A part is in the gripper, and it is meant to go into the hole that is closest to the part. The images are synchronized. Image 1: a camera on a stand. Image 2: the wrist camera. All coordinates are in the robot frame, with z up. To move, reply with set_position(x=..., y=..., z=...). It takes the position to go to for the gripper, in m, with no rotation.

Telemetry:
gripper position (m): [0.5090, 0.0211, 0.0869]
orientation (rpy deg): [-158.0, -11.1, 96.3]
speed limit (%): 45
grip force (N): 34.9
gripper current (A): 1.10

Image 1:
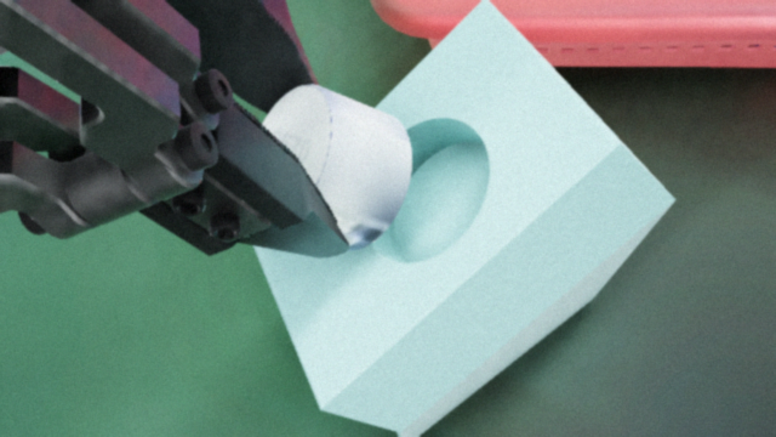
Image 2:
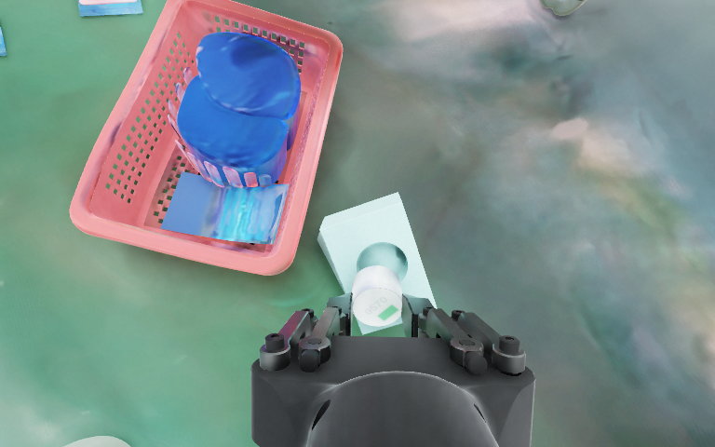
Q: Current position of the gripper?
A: [0.5090, 0.0211, 0.0869]
